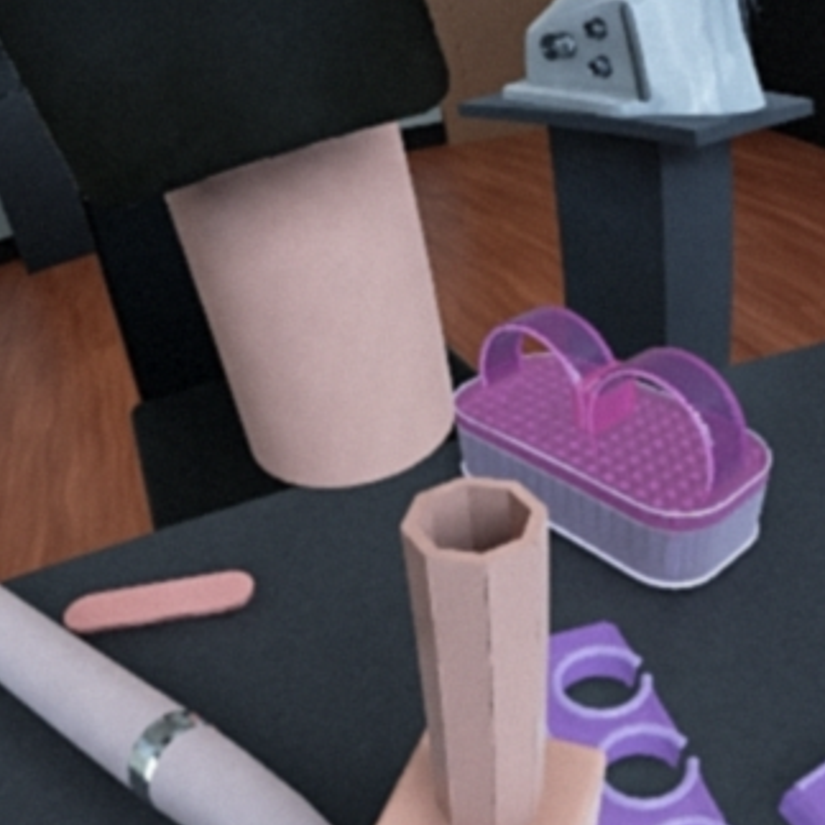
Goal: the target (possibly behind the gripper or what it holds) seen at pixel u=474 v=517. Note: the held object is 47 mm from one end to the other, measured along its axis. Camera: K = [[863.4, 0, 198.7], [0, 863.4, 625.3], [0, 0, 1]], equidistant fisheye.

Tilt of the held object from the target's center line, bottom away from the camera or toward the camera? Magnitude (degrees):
Away, 6°
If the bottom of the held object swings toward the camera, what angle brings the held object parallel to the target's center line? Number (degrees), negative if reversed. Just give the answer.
6
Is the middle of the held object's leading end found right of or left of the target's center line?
Left
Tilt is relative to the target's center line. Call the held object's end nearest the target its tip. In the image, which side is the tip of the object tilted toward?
Right
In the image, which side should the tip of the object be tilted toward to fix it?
Left
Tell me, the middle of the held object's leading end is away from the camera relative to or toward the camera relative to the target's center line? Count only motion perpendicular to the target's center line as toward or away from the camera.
Away
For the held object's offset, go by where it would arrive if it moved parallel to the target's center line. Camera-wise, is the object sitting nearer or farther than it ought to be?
farther
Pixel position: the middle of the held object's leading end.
(351, 419)
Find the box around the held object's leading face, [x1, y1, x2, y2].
[250, 363, 454, 486]
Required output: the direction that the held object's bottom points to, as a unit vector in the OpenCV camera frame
[0.30, 0.65, 0.69]
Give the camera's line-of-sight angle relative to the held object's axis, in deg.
56°
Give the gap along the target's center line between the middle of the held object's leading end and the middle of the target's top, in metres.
0.0113 m
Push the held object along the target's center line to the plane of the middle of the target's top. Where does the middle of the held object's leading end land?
(371, 524)
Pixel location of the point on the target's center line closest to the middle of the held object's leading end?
(463, 409)
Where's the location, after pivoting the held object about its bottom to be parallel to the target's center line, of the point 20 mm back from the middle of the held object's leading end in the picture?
(302, 197)
